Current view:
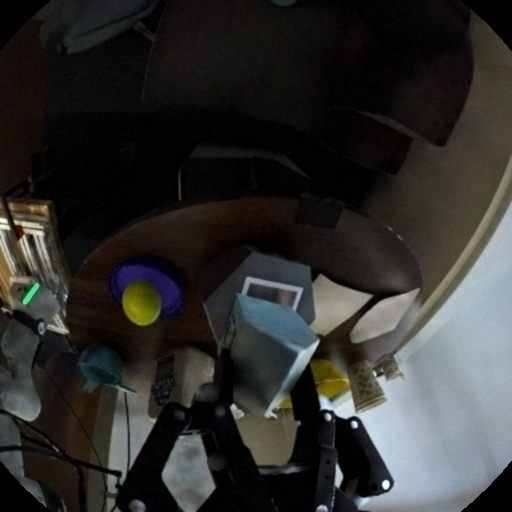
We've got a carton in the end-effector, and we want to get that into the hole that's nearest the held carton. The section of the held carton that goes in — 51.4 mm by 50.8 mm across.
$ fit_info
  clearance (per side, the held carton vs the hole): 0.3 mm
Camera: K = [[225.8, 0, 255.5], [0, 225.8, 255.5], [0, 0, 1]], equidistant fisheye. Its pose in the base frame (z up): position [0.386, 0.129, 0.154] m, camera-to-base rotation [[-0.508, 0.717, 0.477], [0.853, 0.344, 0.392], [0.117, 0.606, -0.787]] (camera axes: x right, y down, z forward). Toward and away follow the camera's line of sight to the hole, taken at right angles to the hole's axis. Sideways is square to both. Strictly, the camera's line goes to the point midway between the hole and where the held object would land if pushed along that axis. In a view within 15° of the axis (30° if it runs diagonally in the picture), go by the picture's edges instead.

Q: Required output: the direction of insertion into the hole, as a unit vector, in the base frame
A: [0.48, 0.00, -0.88]
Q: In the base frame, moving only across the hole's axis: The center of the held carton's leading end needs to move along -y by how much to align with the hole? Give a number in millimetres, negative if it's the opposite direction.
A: -17.5
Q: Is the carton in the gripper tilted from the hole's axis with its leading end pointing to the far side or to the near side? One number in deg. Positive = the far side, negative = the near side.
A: 8
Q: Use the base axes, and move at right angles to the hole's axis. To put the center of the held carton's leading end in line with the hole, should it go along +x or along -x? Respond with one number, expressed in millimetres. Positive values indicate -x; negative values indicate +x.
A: 7.4
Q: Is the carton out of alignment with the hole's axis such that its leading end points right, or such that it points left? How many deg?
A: right, 7°
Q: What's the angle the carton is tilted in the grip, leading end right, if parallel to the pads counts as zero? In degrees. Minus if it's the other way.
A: 1
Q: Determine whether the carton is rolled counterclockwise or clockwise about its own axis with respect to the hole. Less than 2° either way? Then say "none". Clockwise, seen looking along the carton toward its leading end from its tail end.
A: clockwise
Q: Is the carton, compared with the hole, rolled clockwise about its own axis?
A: yes
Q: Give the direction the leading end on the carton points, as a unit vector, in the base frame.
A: [0.43, 0.18, -0.88]
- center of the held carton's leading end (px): (255, 327)
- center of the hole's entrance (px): (266, 313)
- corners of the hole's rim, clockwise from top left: (249, 282), (297, 291), (281, 338), (233, 334)
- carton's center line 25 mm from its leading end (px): (260, 343)
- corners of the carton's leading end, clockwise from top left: (236, 291), (293, 307), (271, 357), (217, 346)
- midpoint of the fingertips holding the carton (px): (262, 360)
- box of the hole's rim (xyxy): [233, 282, 297, 338]
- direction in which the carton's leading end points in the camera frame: [-0.17, -0.16, 0.97]
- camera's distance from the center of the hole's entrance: 21.3 cm
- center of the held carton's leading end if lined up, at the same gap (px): (276, 323)
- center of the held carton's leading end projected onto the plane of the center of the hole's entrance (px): (247, 317)
